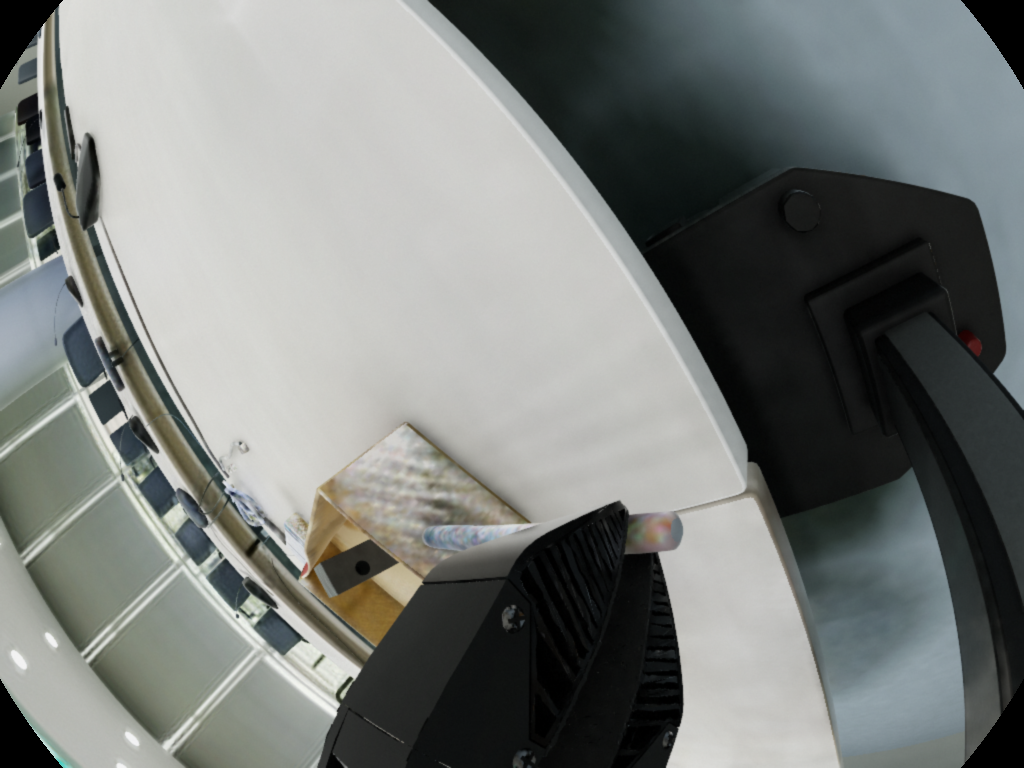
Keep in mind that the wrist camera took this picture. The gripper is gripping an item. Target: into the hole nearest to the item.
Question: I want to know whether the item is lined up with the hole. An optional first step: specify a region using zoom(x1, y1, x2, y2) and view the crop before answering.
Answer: zoom(310, 460, 460, 610)
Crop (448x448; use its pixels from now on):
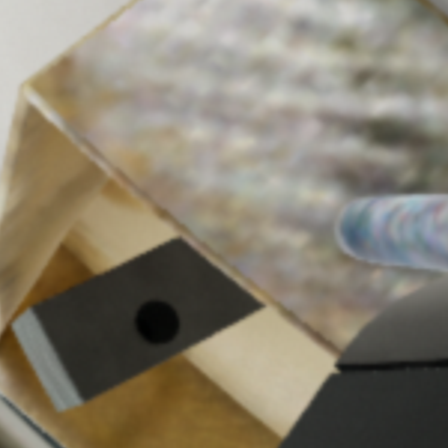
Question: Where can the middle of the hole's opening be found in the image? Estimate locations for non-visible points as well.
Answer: (157, 322)
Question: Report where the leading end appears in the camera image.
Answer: (359, 228)
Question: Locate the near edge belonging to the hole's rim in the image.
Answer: (138, 332)
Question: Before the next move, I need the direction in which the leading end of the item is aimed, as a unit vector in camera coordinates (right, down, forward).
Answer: [-0.57, 0.30, 0.76]
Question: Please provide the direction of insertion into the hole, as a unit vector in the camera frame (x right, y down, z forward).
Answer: [-0.55, 0.51, 0.67]
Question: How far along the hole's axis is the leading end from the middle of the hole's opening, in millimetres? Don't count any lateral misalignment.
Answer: Unclear at this size: roughly 117 to 154 mm. A closer look would settle it.
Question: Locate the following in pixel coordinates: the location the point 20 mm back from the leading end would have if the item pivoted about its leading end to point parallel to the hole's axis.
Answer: (406, 203)
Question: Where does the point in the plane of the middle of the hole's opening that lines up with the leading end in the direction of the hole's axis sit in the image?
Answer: (163, 328)
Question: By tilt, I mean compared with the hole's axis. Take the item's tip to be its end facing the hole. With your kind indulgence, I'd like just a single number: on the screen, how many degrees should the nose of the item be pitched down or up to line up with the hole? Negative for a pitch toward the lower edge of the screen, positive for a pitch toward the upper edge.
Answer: -12°
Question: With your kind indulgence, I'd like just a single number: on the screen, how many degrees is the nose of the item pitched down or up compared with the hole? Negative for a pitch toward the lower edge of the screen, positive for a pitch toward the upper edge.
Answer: +12°
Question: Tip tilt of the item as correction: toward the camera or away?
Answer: As correction, the tip should be tilted 6° toward the camera.
